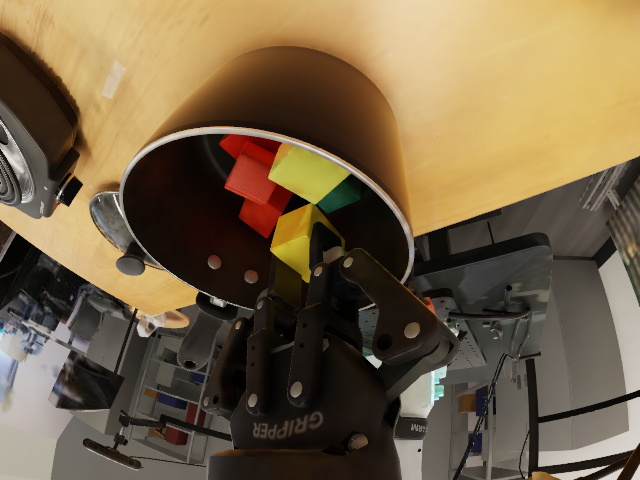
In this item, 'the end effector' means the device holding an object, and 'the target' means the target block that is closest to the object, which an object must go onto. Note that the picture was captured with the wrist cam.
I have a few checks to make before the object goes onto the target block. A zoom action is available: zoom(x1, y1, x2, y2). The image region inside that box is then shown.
zoom(240, 140, 390, 290)
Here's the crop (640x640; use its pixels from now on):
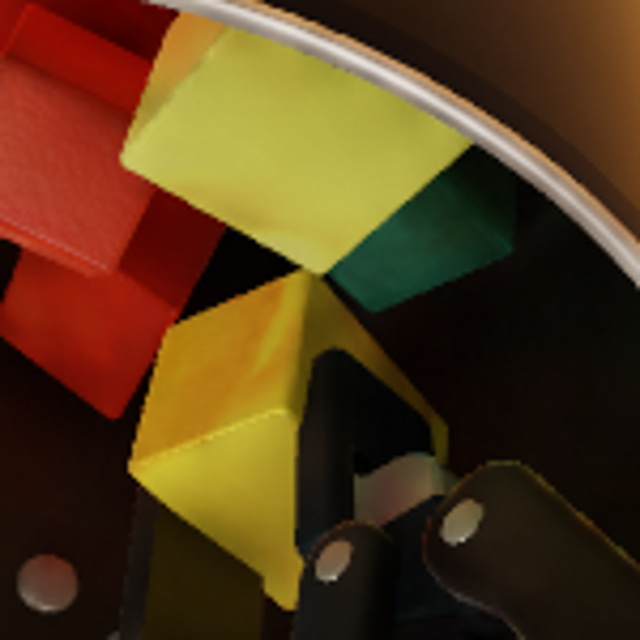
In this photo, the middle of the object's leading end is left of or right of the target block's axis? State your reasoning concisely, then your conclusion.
Leading end at [310, 377], target block at [385, 232]
Gap along the axis ≈ 27.0 mm
Pushed straight on, it lands at [332, 254]
Its miss has a component of 48.1 px left
Scale that way ≈ 5.92 px/mm
Offset = 48.1 / 5.92 = 8.1 mm
Answer: left
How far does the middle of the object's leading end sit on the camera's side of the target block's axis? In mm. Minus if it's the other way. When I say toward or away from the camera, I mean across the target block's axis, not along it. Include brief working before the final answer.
Leading end at [310, 377], target block at [385, 232]
Gap along the axis ≈ 27.0 mm
Pushed straight on, it lands at [332, 254]
Its miss has a component of 30.3 px away from the camera
Scale that way ≈ 4.08 px/mm
Offset = 30.3 / 4.08 = 7.4 mm
Answer: -7.4
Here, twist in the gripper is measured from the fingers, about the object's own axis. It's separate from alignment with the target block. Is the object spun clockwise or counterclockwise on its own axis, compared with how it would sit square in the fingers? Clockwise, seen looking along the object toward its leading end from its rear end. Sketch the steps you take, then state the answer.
Across its leading end, its midline runs from [240, 405] to [384, 348]
Square in the fingers, that would run from [246, 411] to [378, 341]
So it's rolled about 7° clockwise
Answer: clockwise
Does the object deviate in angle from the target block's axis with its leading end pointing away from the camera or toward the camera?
away
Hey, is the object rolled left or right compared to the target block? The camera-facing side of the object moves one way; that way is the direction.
right
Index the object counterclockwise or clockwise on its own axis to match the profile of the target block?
counterclockwise
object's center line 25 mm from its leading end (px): [290, 501]
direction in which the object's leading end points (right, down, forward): [0.10, -0.74, 0.66]
